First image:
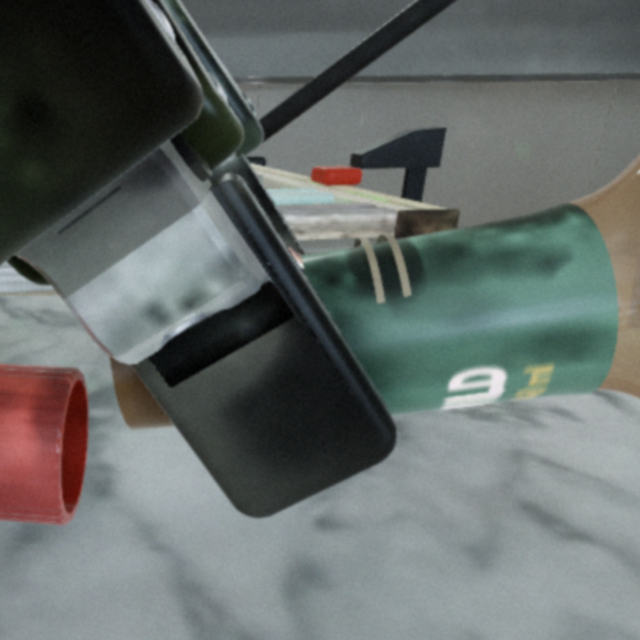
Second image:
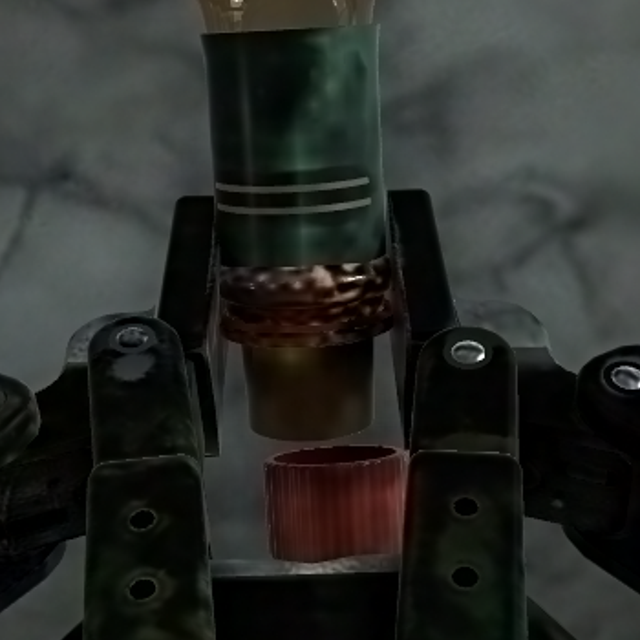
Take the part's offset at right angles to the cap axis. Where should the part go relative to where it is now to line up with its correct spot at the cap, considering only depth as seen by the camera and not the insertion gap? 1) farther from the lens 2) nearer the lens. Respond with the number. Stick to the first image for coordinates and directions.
1
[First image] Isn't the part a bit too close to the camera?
Yes
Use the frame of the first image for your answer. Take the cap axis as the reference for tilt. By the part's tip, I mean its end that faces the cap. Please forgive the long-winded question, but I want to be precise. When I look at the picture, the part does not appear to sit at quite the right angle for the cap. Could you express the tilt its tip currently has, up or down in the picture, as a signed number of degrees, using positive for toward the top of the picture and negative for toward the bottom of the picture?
-11°
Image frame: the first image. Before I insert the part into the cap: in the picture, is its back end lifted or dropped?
Lifted
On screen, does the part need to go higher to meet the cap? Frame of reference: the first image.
No
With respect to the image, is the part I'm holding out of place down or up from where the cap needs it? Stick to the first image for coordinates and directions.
up
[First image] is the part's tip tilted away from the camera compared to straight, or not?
yes
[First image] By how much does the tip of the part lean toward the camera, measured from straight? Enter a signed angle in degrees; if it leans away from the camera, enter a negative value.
-5°
